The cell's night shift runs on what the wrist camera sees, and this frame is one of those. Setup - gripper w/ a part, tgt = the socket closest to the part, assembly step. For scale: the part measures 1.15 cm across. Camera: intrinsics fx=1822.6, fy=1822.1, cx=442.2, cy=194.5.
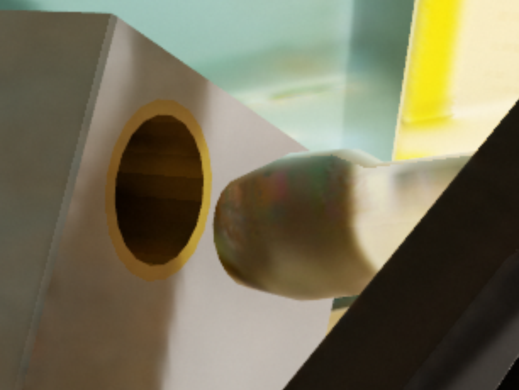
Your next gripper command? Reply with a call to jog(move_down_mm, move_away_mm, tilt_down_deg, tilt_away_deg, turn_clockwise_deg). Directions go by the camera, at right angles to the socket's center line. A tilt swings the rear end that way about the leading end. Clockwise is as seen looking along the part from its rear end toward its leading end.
jog(-2.7, 0.1, 9, 8, 0)

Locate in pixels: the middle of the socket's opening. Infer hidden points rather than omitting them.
[160, 190]

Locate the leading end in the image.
[250, 232]

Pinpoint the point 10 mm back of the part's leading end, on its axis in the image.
[351, 221]

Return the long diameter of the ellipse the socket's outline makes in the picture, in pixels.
152

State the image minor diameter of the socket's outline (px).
88

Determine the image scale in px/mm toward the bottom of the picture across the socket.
12.3

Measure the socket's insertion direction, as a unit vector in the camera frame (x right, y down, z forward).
[-0.89, -0.07, 0.44]

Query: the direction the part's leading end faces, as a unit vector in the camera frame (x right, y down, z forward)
[-0.82, 0.09, 0.56]

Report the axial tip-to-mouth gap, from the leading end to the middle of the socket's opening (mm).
8.9

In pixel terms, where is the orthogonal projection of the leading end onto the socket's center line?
[254, 197]

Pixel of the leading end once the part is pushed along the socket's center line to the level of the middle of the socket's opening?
[157, 223]
